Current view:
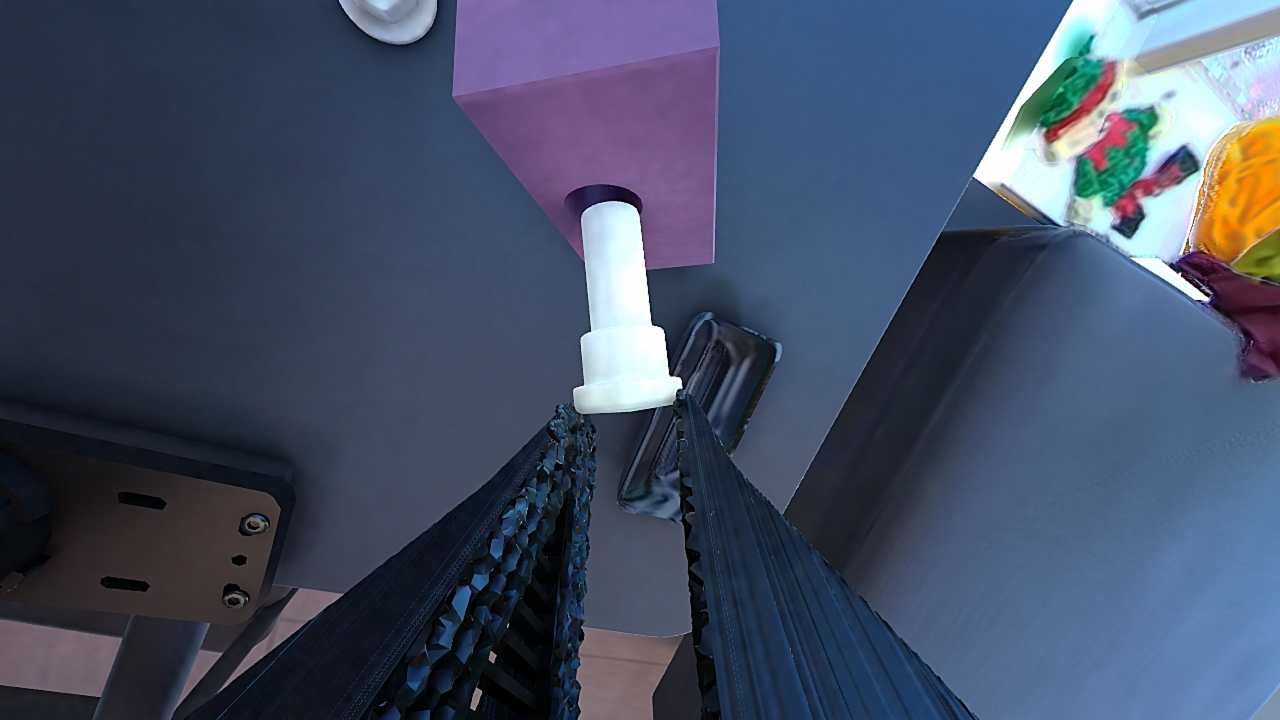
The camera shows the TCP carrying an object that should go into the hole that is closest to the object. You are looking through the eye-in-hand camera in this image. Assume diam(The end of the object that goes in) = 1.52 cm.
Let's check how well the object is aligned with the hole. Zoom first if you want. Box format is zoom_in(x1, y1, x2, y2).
zoom_in(440, 120, 750, 430)
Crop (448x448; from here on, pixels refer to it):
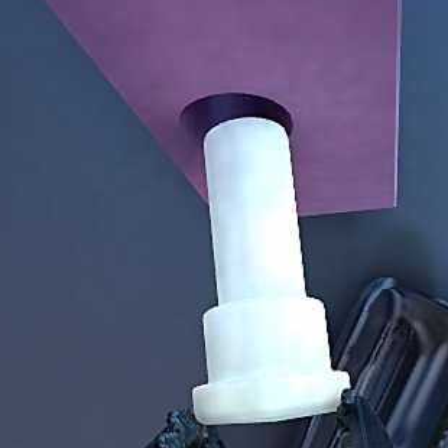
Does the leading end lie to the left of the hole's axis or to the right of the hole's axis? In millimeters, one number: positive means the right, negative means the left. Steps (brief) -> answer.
Leading end at (245, 137), hole at (236, 126)
Gap along the axis ≈ 3.2 mm
Pushed straight in, it lands at (245, 120)
Its miss has a component of 9.2 px to the right
Scale that way ≈ 5.47 px/mm
Offset = 9.2 / 5.47 = 1.7 mm
Answer: 1.7
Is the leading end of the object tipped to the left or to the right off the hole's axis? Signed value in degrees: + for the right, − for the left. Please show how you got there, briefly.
Leading end at (245, 137)
50 mm back along its center line: (274, 413)
If it were straight, that would be at (250, 415)
The difference has a component of 23.5 px to the right
At about 5.93 px/mm, that's 23.5 / 5.93 = 4.0 mm
Its rear end leans asin(4.0 / 50) = 5° that way, so its leading end points to the left
Answer: -5
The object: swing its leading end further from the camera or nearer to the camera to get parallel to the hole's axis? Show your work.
If it were straight, the object would be seen about 61° from end-on
It's seen about 62° from end-on
Its rear end leans 62 - 61 = 1° further from the camera, so its leading end points nearer to the camera
Answer: Further
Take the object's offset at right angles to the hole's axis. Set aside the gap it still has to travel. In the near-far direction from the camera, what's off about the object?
It's too near the camera.
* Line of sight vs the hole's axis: 60°
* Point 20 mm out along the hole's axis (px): (237, 230)
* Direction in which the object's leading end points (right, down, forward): [-0.11, -0.99, 0.12]
